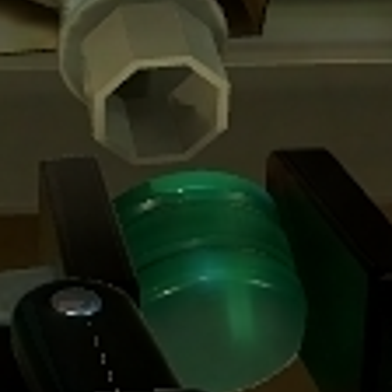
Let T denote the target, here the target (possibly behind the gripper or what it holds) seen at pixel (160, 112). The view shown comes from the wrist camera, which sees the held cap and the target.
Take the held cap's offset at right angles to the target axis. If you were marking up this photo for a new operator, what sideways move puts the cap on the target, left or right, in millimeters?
Right, 2 mm
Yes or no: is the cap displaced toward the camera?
No
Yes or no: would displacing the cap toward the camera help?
Yes
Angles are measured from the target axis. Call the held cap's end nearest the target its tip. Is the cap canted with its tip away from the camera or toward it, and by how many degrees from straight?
Tip toward the camera, 6.7°
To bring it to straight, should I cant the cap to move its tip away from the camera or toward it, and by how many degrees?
Tip away from the camera, 6.7°
